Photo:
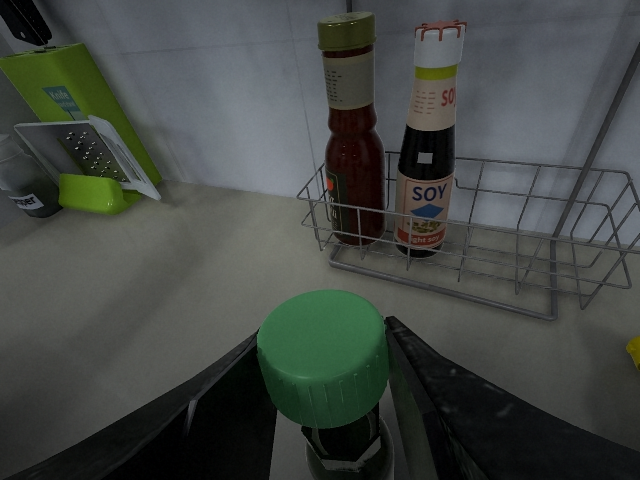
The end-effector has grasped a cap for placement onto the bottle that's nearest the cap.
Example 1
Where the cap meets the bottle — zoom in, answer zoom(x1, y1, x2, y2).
zoom(160, 230, 410, 480)
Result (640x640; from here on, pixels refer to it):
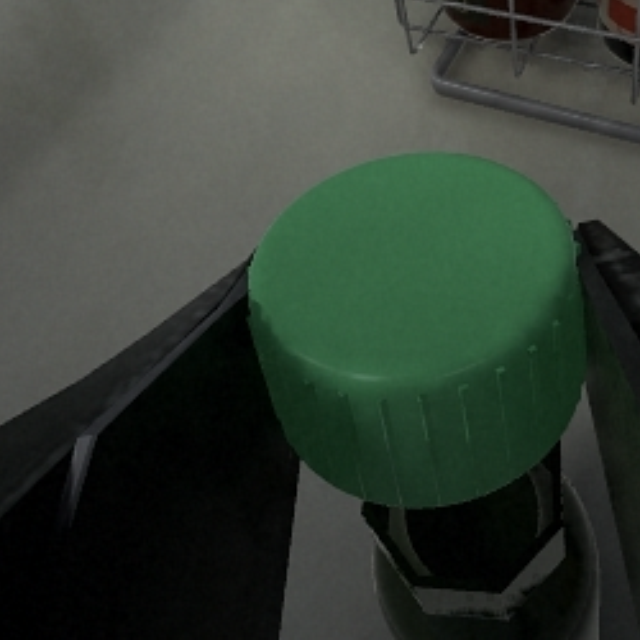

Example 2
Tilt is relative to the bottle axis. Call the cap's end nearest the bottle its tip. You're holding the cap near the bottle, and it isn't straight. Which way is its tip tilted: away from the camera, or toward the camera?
toward

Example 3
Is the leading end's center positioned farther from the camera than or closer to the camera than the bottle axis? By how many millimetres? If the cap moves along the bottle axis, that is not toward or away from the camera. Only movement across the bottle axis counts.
Farther, 0.2 mm
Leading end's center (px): [428, 359]
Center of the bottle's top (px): [462, 473]
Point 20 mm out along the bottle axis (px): [447, 418]
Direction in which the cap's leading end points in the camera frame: [0.13, 0.89, 0.44]
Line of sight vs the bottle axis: 19.4°
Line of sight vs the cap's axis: 41.5°
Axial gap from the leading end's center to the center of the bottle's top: 36.9 mm
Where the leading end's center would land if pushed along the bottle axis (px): [459, 473]
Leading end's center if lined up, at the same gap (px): [431, 359]
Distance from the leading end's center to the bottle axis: 0.4 mm
